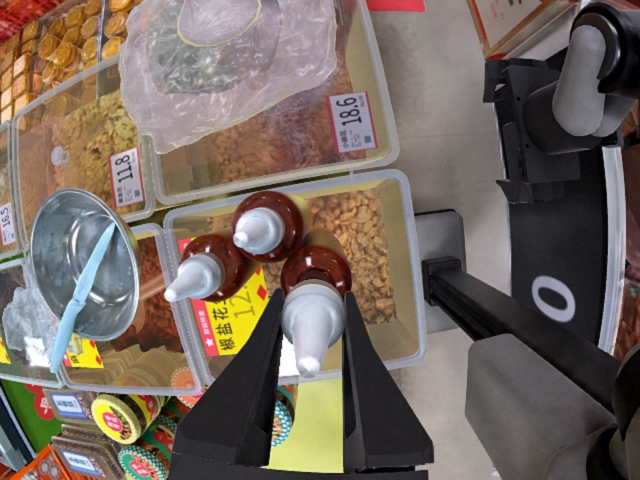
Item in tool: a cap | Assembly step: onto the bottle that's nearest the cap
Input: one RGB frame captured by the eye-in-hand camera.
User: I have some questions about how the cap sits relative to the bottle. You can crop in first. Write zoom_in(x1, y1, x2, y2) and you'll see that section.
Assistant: zoom_in(240, 250, 400, 410)
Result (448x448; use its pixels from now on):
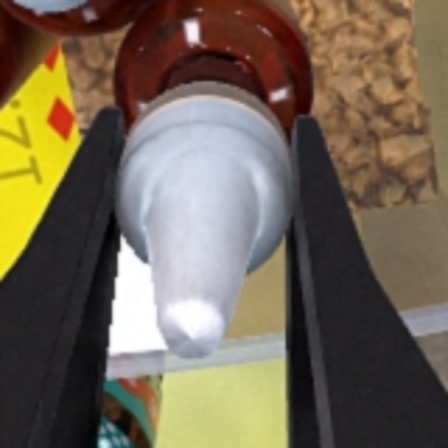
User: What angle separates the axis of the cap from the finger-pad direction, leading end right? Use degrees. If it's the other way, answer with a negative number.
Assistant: -1
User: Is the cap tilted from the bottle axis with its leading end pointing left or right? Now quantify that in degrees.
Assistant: 1° left
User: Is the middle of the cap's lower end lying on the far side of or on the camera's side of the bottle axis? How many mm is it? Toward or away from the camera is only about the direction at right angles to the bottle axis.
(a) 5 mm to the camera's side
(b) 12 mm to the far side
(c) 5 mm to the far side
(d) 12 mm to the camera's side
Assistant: a
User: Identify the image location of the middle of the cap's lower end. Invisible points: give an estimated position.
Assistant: [207, 160]
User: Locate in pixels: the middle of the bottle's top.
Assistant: [208, 125]
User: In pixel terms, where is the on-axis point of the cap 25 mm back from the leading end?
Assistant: [202, 218]
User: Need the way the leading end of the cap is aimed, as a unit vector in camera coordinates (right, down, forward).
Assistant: [0.01, -0.13, 0.99]
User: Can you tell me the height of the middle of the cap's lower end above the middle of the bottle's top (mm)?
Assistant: 38
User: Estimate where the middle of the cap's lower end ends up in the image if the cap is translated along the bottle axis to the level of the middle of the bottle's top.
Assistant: [214, 101]
